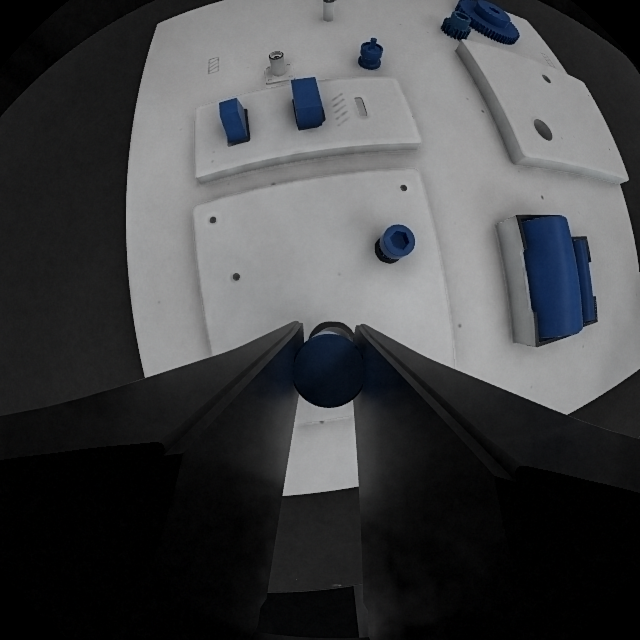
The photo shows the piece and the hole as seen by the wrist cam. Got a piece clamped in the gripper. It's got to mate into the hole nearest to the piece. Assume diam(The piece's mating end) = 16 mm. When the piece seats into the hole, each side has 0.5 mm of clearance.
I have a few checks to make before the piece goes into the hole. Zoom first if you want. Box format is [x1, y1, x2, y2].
[280, 300, 410, 430]
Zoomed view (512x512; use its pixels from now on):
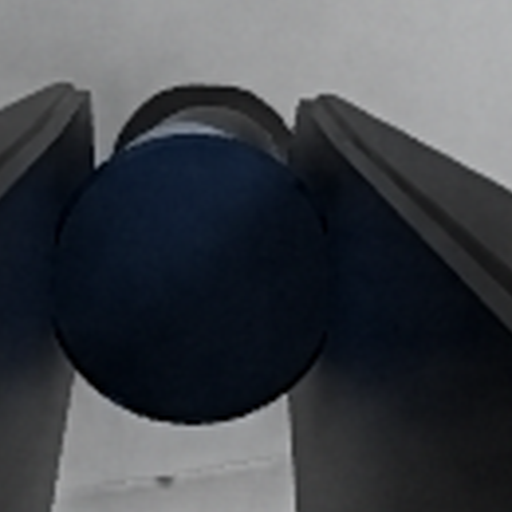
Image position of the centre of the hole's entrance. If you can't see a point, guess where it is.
(208, 183)
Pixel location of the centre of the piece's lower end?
(185, 204)
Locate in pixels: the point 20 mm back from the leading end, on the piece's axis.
(187, 226)
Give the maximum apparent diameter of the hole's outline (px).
157
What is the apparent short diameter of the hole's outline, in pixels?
152
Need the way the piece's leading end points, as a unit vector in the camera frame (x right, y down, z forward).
[0.02, 0.03, 1.00]
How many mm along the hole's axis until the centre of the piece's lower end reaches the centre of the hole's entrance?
Can't tell exactly from nearly end-on: probably 2 to 15 mm. A look from the side would help.
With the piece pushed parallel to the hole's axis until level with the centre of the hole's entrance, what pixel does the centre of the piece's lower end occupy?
(182, 185)
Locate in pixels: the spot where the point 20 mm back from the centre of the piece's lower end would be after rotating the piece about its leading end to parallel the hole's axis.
(190, 243)
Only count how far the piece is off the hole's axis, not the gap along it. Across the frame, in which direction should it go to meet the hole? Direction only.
right
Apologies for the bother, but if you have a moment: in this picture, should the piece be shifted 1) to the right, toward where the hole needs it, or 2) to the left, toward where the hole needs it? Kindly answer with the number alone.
1
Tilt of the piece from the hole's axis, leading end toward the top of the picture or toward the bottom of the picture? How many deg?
4° down
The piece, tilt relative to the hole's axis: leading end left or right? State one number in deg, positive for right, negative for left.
1
